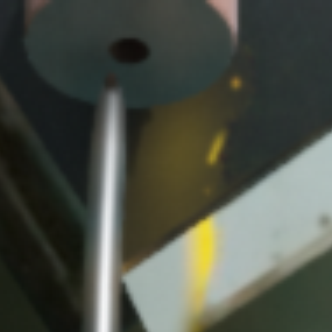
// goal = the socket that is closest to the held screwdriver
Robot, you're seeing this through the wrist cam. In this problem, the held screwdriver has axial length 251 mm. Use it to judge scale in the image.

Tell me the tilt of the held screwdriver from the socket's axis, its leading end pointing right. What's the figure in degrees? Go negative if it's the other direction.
-1
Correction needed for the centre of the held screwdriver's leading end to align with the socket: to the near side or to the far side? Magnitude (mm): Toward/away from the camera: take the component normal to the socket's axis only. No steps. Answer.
Near side, 1.6 mm
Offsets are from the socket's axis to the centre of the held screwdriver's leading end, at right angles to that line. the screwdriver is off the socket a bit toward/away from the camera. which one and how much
away, 1.6 mm
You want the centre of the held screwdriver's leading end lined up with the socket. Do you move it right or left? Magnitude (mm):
Right, 2.4 mm
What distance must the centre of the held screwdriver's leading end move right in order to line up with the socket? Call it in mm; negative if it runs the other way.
2.4
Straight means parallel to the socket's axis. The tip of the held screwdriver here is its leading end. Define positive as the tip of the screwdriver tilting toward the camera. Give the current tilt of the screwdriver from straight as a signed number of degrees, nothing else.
-12
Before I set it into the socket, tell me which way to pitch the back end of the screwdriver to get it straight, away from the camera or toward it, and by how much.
Away from the camera by 12°
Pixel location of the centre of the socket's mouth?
[129, 51]
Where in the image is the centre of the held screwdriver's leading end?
[111, 76]
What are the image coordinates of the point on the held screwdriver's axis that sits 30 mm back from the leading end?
[106, 258]
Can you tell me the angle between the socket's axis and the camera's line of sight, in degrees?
57°
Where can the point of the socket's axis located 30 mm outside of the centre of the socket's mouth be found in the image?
[121, 257]
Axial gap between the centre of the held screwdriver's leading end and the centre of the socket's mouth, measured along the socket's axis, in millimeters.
2.8 mm
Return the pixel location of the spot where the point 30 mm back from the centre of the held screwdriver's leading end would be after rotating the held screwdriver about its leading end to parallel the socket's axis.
[103, 279]
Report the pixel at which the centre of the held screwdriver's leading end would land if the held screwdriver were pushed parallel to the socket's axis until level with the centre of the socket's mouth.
[112, 57]
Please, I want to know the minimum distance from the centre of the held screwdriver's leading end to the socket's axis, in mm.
2.8 mm
